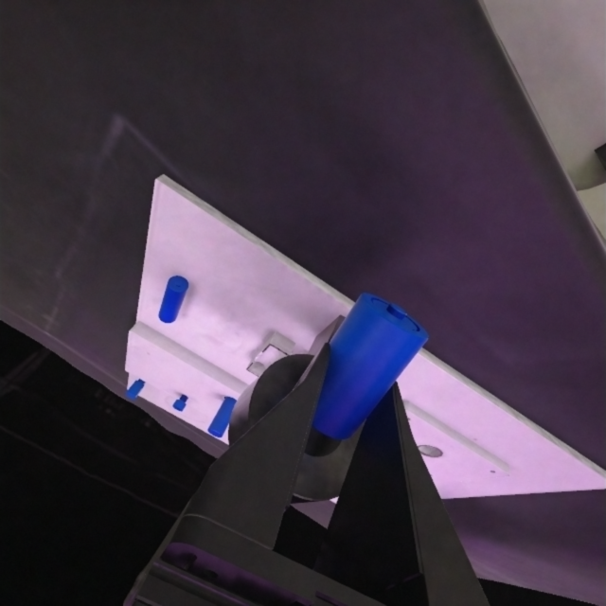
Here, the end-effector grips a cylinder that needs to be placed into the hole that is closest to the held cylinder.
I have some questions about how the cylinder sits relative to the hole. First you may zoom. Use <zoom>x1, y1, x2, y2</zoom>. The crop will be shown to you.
<zoom>240, 260, 520, 540</zoom>
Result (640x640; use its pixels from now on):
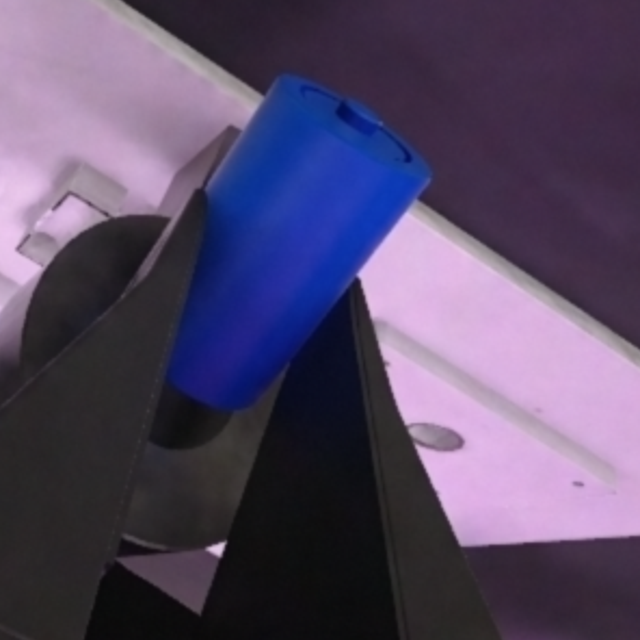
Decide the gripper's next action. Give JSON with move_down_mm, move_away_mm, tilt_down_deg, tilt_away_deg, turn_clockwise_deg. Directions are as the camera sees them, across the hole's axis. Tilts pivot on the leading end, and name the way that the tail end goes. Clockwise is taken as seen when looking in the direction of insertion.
{"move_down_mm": 0.8, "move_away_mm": -1.6, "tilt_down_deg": 23, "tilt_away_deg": -20, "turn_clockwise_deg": 0}
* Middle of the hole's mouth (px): (173,361)
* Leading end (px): (195,346)
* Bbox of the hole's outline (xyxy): [101, 283, 239, 449]
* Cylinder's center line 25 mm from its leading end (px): (259,256)
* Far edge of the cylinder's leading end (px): (239,335)
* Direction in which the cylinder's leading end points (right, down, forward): [-0.48, 0.82, 0.31]
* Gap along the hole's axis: 7.5 mm
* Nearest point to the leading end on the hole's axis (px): (191,353)
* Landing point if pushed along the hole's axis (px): (177,355)
